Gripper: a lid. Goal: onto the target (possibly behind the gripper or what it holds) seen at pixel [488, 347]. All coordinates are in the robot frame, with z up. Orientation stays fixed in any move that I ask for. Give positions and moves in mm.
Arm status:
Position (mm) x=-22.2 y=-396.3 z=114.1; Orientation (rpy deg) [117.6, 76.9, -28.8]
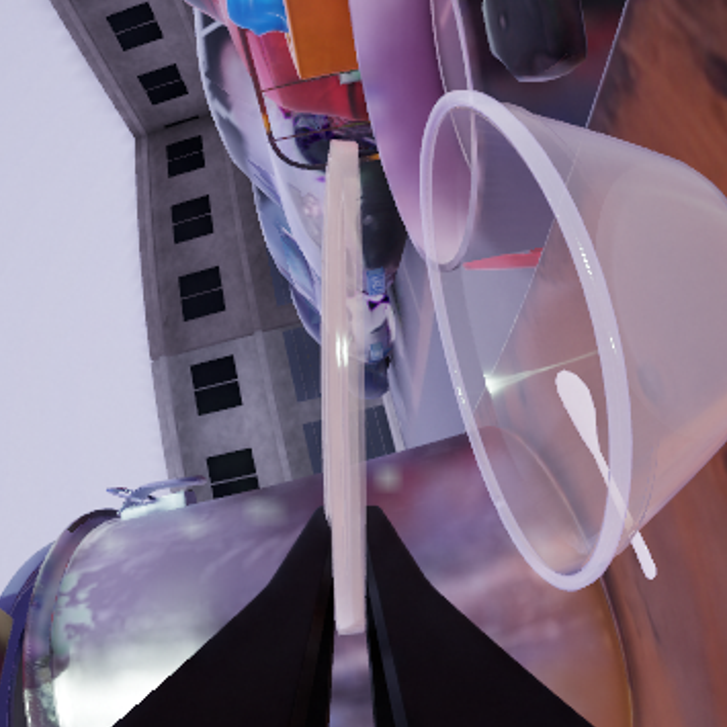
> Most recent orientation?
[117.6, 76.9, -28.8]
